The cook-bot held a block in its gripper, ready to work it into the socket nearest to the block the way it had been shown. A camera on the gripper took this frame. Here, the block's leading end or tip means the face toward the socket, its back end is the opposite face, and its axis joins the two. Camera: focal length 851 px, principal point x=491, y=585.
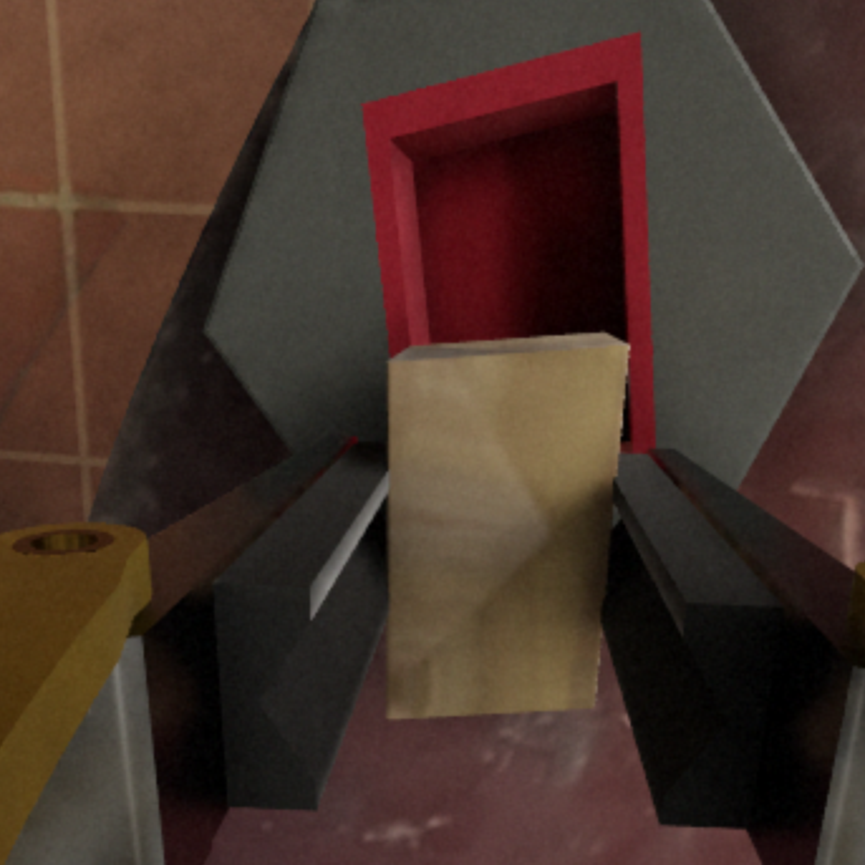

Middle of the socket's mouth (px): x=514, y=299
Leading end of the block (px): x=499, y=496
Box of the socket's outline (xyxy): [390, 80, 632, 488]
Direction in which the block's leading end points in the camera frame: [0.01, -0.34, 0.94]
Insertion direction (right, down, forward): [0.13, -0.26, 0.96]
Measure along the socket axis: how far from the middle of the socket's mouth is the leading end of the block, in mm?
Unclear from nearly end-on: roughly 0 to 11 mm. A look from the side would settle it.
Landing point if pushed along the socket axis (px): x=503, y=490
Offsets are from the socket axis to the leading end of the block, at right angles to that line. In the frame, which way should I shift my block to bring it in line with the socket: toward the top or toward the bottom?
top
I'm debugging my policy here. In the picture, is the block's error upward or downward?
Downward
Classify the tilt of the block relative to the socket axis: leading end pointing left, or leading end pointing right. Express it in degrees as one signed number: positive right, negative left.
-6
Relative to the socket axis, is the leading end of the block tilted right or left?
Left
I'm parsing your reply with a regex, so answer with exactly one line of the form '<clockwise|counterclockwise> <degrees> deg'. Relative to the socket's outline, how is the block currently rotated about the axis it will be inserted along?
clockwise 8 deg
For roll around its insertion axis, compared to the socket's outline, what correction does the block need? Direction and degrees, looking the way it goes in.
Counterclockwise 8°
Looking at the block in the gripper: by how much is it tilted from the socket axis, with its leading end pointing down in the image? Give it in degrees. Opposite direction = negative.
-4
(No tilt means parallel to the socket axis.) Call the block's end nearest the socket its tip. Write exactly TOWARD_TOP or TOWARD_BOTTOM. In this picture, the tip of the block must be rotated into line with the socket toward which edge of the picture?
TOWARD_BOTTOM
